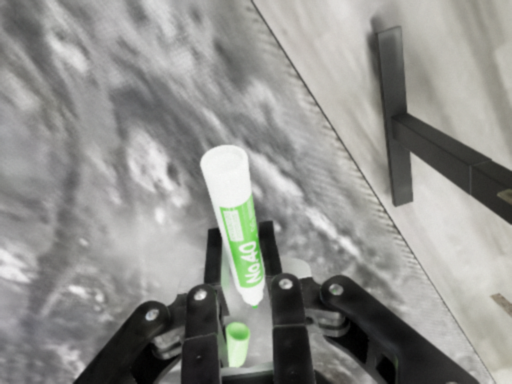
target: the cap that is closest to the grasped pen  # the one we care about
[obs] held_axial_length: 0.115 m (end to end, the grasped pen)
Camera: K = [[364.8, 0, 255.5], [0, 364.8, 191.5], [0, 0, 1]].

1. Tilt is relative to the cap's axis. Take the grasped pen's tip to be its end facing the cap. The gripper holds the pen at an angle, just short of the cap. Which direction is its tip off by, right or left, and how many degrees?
Right, 14 degrees
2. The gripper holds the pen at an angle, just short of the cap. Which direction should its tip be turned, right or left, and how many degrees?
Left, 14 degrees
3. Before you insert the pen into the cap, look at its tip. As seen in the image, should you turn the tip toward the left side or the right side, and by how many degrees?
The left side, 14 degrees
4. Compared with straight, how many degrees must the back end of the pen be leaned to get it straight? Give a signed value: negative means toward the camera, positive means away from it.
+23°
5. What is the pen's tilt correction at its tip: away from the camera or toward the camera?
The tip needs 23° toward the camera.
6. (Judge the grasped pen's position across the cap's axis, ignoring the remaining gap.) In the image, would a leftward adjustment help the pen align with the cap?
Yes
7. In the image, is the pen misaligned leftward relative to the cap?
No
